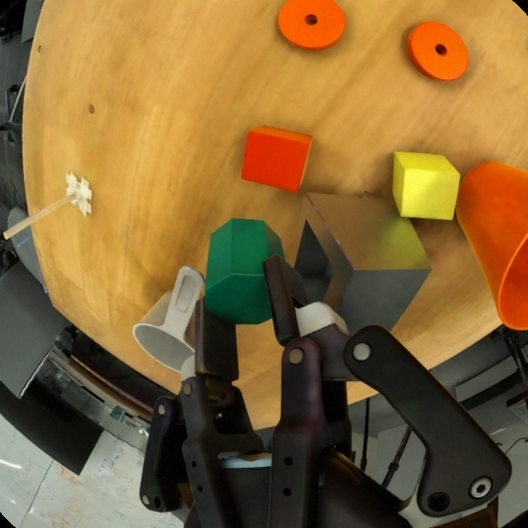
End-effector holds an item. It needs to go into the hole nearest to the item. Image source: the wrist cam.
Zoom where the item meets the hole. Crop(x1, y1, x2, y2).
crop(170, 180, 350, 360)
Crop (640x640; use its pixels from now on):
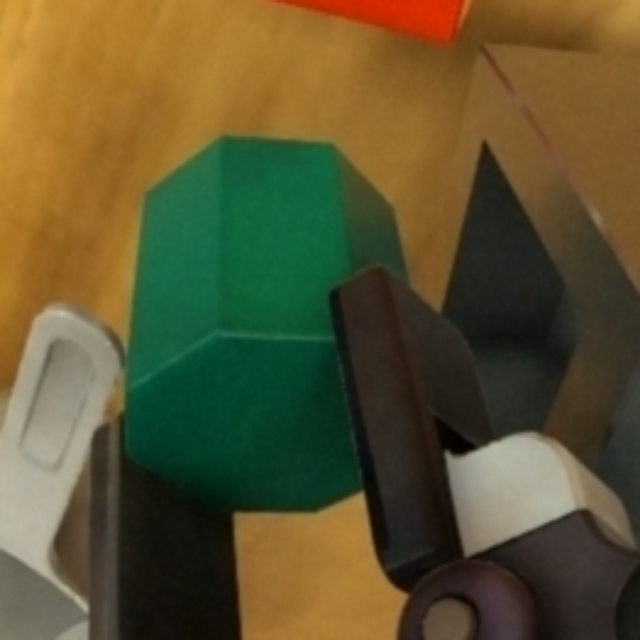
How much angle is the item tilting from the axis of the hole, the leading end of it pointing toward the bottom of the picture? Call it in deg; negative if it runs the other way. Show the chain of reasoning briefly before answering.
Leading end at (400, 332)
30 mm back along its center line: (186, 322)
If it were straight, that would be at (186, 334)
The difference has a component of 11.7 px toward the top of the picture
At about 7.35 px/mm, that's 11.7 / 7.35 = 1.6 mm
Its back end leans asin(1.6 / 30) = 3° that way, so its leading end points toward the bottom of the picture
So: 3
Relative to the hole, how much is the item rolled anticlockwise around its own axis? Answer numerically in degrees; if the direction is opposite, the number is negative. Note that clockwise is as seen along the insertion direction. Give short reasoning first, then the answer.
Across its leading end, its midline runs from (383, 243) to (421, 440)
Matched to the hole, that would run from (381, 252) to (424, 431)
So it's rolled about 5° clockwise
So: -5
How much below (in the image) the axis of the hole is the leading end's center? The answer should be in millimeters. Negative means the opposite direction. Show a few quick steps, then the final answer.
Leading end at (400, 332), hole at (492, 335)
Gap along the axis ≈ 13.1 mm
Pushed straight in, it lands at (487, 330)
Its miss has a component of 4.7 px toward the top of the picture
Scale that way ≈ 6.94 px/mm
Offset = 4.7 / 6.94 = 0.7 mm
So: -0.7
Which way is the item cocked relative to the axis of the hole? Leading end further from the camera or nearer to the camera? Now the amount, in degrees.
1 degree nearer
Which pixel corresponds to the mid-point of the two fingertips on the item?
(272, 379)
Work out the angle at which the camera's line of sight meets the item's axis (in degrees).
76
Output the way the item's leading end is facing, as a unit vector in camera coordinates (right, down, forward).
[0.98, 0.05, 0.17]
